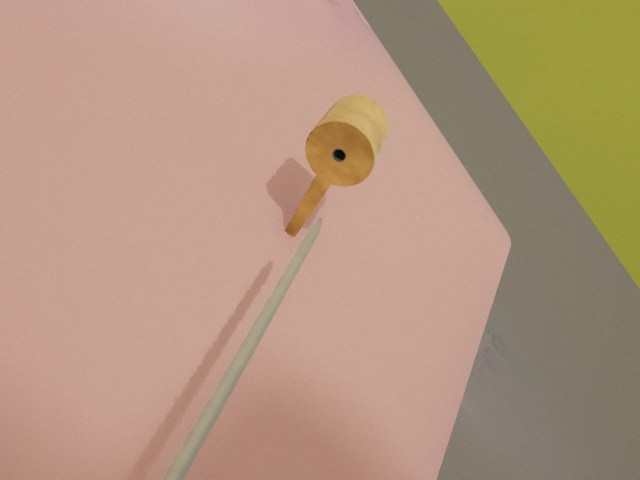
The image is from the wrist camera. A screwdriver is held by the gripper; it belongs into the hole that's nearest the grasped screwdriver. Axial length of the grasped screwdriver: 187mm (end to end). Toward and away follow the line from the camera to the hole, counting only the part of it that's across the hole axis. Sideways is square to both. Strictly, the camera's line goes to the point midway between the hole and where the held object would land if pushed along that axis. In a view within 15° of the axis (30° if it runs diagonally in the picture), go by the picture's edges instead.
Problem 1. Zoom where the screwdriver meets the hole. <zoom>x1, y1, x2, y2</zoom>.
<zoom>240, 120, 410, 290</zoom>
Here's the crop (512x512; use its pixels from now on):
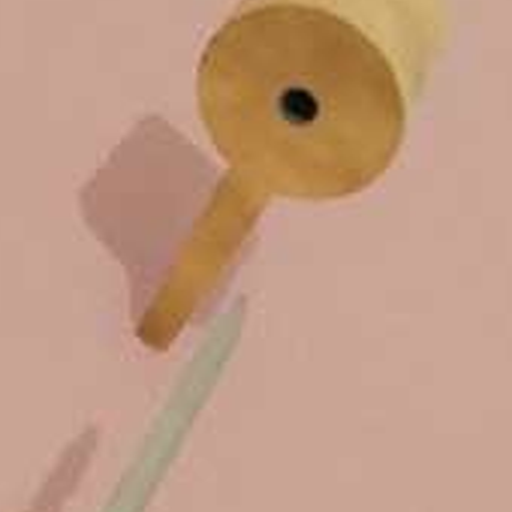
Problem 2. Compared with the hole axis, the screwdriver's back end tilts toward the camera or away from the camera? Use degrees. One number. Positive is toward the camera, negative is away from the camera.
1
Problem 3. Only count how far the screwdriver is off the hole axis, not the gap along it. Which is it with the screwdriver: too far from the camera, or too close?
Too far from the camera, 8.3 mm.
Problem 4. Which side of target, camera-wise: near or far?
Far.
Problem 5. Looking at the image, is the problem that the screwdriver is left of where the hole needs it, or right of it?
It's right of it.
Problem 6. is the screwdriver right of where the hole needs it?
yes
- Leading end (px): (242, 299)
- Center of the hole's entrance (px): (298, 106)
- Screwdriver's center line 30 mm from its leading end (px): (159, 445)
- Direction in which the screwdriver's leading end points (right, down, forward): [0.29, -0.55, 0.78]
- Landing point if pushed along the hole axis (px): (312, 177)
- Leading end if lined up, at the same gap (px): (224, 222)
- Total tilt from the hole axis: 1°
